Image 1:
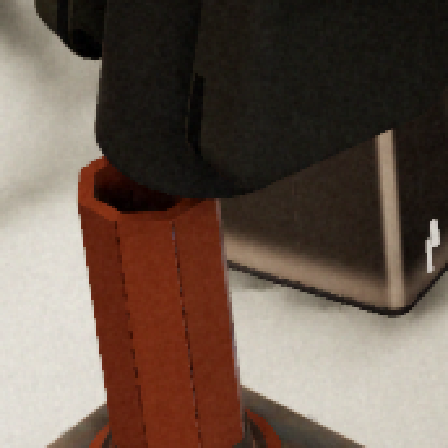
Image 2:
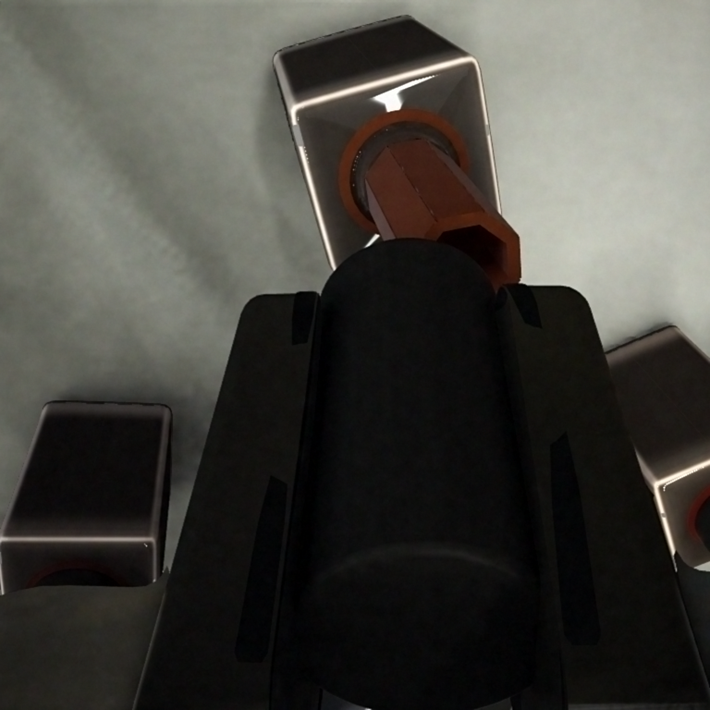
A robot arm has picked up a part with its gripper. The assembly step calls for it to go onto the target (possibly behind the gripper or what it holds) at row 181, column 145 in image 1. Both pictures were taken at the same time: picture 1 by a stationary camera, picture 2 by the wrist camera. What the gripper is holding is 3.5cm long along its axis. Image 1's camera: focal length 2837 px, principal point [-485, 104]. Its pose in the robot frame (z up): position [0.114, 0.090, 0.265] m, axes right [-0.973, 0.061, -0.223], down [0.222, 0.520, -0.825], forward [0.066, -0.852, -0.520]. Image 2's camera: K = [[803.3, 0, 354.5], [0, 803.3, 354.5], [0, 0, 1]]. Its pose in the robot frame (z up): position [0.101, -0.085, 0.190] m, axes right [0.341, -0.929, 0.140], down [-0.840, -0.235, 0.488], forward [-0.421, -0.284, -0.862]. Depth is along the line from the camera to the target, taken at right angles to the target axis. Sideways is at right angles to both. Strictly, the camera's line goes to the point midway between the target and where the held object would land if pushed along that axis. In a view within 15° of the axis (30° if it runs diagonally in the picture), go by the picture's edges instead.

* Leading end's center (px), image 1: [195, 137]
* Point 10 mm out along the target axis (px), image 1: [133, 88]
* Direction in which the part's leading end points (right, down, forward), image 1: [0.05, 0.79, 0.61]
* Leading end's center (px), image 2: [407, 316]
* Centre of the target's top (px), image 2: [464, 268]
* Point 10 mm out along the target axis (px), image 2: [492, 311]
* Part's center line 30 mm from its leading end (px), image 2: [421, 576]
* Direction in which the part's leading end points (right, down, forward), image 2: [0.02, -0.59, 0.80]
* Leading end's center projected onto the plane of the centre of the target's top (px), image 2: [391, 279]
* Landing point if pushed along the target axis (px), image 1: [204, 216]
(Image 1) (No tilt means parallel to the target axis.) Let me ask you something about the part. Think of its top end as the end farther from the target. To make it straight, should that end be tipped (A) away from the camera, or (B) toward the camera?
A
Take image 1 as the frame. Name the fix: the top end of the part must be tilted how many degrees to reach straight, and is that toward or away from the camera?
5 degrees away from the camera
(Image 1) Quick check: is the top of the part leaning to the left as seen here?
No.
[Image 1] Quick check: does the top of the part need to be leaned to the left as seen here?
Yes.
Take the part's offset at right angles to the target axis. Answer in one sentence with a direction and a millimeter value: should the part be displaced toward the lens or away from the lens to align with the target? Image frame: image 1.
It should be displaced 6.2 mm away from the lens.
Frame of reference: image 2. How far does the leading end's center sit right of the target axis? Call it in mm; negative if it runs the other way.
-7.1
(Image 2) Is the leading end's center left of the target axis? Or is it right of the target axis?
Left
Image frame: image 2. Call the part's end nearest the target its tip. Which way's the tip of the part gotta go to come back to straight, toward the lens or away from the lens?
Away
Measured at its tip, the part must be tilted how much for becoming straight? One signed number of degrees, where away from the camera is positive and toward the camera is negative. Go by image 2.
+2°
